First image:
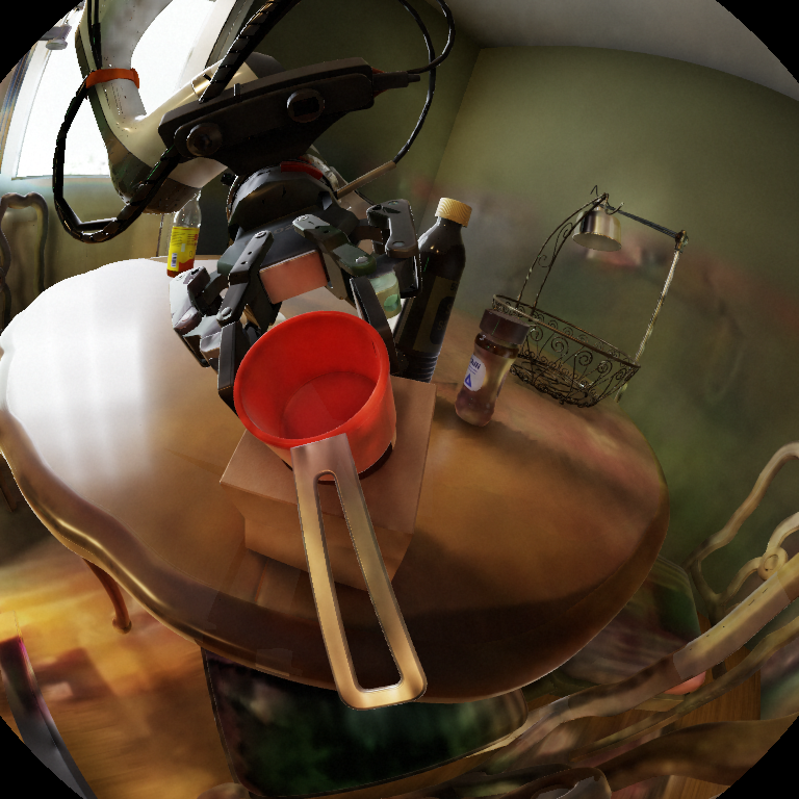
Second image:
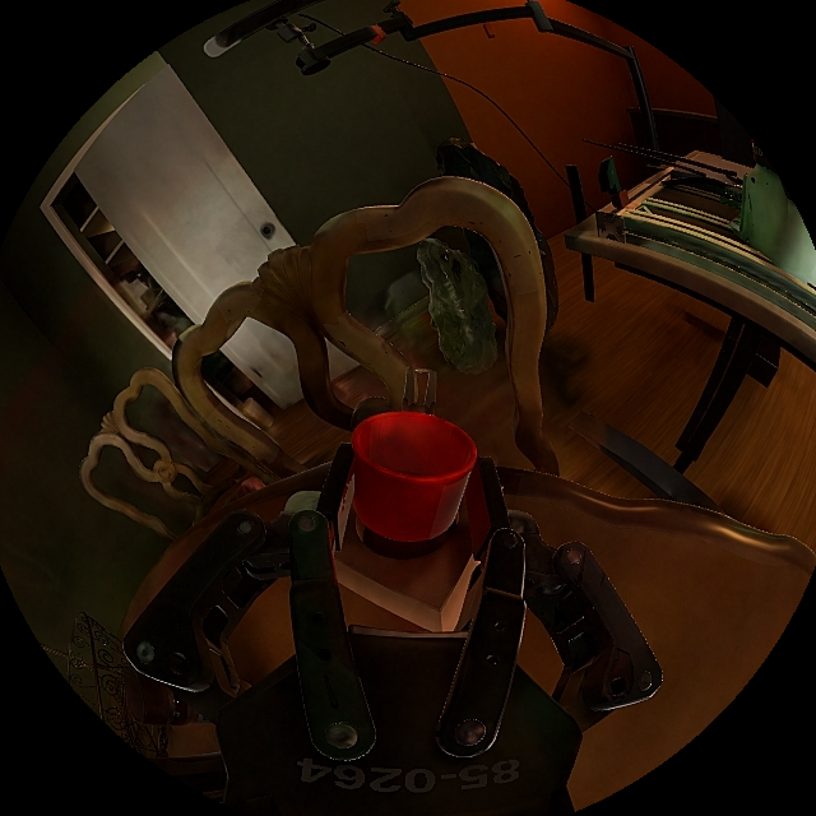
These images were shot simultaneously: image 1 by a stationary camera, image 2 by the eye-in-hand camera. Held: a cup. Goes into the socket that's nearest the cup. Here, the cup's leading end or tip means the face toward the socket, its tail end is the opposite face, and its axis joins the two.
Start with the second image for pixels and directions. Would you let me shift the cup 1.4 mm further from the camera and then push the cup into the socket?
Not yet. That move goes the wrong way. Swing the cup's tail end 14 deg to the left and 4 deg nearer to the camera, pivoting on its leading end. Move the cup 1.4 mm nearer to the camera. Then push it straight in.
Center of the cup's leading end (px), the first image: (334, 421)
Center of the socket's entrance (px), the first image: (335, 429)
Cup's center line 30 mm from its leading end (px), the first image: (311, 379)
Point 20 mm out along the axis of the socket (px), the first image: (332, 398)
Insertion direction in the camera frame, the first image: [-0.10, 0.65, 0.76]
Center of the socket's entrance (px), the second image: (406, 514)
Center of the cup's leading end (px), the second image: (405, 502)
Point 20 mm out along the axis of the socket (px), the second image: (401, 487)
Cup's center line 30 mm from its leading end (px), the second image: (413, 450)
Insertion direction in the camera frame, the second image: [0.11, 0.85, 0.52]
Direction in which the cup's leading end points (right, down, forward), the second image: [-0.12, 0.89, 0.43]
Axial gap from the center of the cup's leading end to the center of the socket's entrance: 7.8 mm
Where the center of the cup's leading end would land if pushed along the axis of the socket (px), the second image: (406, 512)
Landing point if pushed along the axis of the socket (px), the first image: (335, 432)
